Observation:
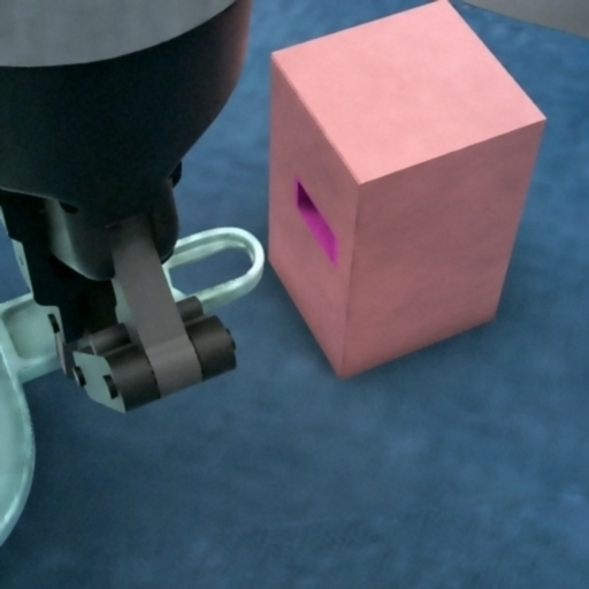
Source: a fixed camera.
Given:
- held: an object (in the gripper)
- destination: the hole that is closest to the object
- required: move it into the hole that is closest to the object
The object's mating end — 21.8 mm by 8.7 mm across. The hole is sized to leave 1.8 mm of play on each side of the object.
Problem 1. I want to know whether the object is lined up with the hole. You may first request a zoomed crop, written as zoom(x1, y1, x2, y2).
zoom(150, 80, 400, 330)
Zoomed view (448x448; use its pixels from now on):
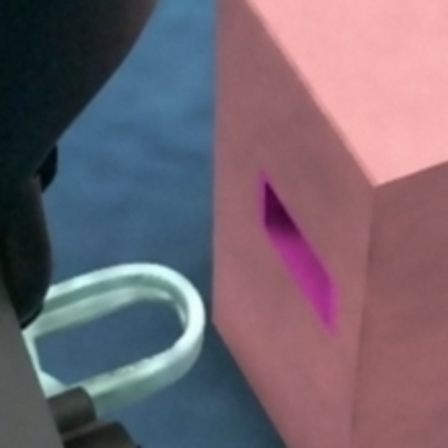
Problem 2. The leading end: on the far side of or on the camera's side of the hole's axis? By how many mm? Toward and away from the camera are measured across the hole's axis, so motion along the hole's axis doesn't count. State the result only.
Camera's side, 5.5 mm
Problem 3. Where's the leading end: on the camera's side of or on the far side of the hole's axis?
Camera's side
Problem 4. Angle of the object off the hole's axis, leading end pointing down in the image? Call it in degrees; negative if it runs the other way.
-1
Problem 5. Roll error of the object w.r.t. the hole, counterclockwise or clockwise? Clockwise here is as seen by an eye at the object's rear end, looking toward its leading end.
Clockwise
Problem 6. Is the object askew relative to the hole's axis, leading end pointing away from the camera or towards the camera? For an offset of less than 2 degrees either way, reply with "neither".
neither
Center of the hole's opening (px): [296, 253]
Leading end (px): [198, 304]
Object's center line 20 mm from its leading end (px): [88, 347]
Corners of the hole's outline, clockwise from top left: [265, 179], [331, 281], [328, 327], [263, 225]
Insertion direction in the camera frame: [0.90, -0.34, 0.28]
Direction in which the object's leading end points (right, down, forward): [0.89, -0.36, 0.27]
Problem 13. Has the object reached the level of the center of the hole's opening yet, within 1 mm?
No
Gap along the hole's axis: 21.0 mm
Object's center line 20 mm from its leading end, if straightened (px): [88, 344]
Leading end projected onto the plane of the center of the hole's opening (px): [311, 263]
